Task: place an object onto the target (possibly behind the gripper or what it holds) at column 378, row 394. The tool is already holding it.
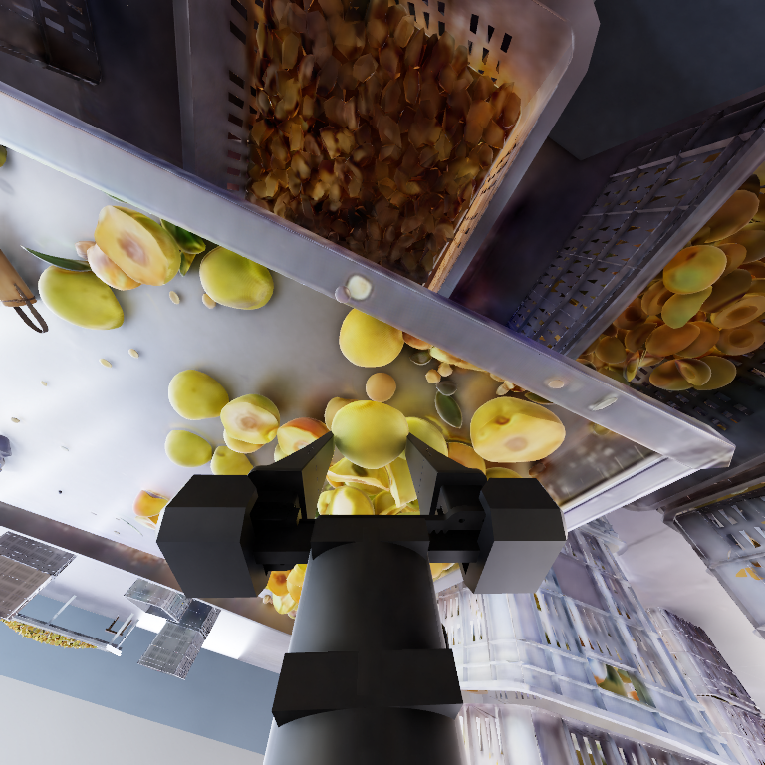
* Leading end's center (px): (369, 430)
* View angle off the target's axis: 38°
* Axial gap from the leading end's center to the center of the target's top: 42 mm
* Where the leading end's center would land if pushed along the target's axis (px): (378, 400)
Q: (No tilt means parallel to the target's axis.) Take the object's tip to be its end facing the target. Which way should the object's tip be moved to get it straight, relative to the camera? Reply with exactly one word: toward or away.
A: toward
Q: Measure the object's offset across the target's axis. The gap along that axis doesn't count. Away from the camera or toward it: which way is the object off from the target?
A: away
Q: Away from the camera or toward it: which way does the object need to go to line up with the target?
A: toward
